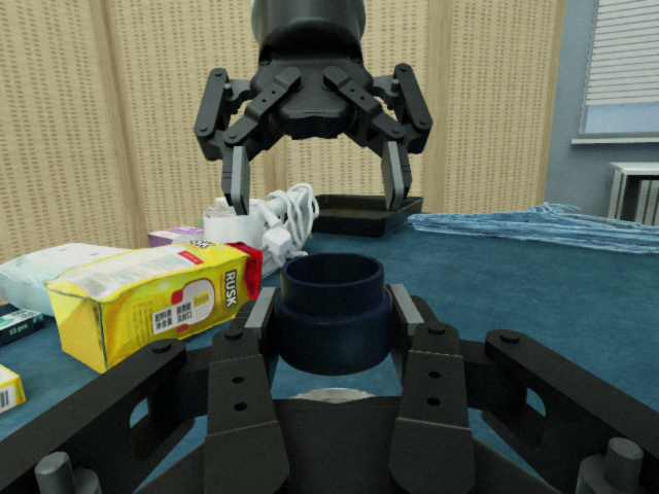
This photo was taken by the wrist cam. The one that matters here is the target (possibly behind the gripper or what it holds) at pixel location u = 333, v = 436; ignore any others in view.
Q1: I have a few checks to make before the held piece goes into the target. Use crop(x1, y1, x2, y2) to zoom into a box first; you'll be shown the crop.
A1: crop(180, 114, 560, 494)
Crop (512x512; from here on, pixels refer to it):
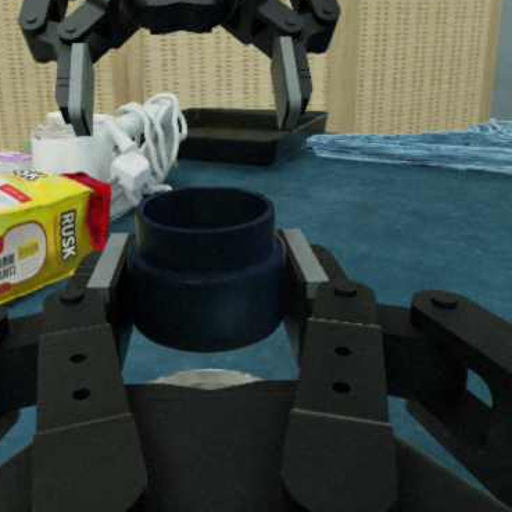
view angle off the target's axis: 49.3°
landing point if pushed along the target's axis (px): [209, 380]

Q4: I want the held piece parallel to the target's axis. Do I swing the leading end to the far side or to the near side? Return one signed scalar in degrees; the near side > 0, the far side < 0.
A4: 1.0

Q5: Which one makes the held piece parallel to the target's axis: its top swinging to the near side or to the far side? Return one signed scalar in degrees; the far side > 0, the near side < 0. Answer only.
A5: 1.0
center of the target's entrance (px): [206, 434]

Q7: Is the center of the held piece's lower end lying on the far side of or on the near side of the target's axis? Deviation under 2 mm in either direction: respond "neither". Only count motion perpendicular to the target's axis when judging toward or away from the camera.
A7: far side

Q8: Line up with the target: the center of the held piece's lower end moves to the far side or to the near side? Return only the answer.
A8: near side
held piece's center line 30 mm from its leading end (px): [205, 209]
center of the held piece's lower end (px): [207, 312]

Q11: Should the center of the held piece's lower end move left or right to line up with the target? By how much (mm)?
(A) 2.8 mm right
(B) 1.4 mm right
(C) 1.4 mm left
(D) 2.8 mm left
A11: C

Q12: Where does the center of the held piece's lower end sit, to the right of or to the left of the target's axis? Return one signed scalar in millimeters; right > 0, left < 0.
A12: 1.4
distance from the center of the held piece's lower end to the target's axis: 21.2 mm
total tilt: 1.0°
